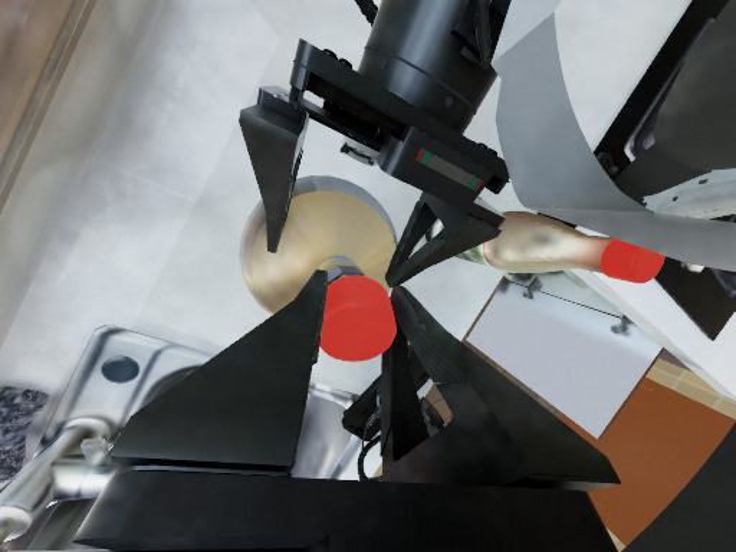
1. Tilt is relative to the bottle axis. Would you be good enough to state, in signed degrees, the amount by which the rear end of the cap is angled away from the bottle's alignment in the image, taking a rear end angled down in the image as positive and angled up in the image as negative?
+16.6°

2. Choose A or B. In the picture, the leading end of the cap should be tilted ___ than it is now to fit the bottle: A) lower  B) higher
A

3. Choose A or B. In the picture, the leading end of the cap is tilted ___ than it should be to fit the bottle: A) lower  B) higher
B

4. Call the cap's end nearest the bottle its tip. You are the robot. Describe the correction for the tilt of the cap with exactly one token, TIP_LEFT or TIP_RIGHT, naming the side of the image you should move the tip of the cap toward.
TIP_LEFT

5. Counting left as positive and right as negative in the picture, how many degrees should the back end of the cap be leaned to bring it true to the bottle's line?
-10.6°
